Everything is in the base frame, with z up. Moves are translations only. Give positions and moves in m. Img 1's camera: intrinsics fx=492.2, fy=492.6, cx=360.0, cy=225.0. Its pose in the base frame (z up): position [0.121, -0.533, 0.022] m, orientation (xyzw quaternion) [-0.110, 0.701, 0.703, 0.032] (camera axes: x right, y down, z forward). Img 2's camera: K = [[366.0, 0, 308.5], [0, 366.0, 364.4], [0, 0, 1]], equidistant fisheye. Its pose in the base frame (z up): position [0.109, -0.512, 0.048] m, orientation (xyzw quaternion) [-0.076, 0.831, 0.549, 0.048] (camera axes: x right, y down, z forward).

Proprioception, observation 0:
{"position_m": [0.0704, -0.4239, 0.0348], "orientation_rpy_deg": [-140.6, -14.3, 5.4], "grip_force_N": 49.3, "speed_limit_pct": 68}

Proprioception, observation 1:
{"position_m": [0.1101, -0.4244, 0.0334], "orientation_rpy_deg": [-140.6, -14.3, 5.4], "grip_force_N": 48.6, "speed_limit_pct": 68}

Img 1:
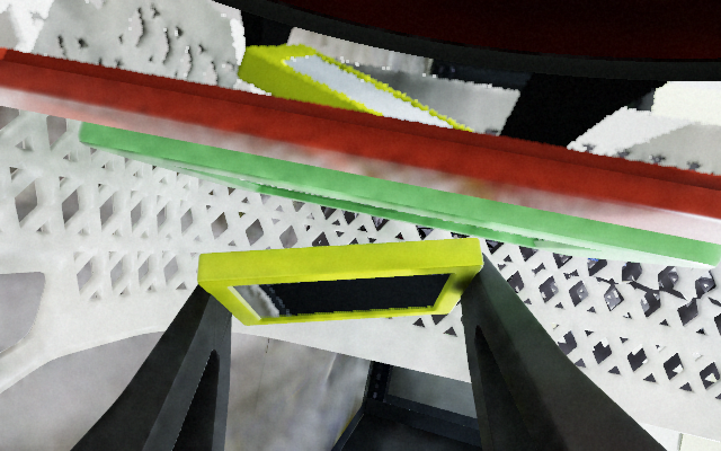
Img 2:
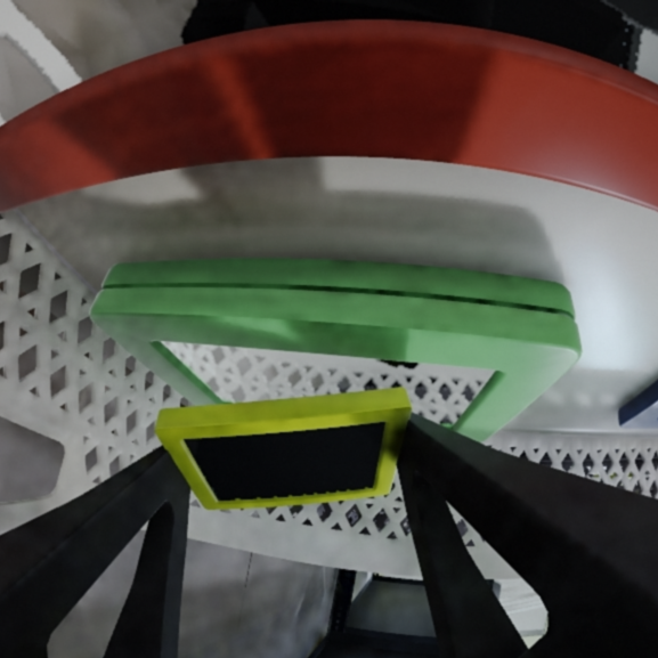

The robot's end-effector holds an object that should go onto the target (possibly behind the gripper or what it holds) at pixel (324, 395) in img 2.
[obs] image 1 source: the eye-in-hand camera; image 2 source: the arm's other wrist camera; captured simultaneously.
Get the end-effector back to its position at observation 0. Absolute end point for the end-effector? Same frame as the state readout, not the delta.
[0.0704, -0.4239, 0.0348]
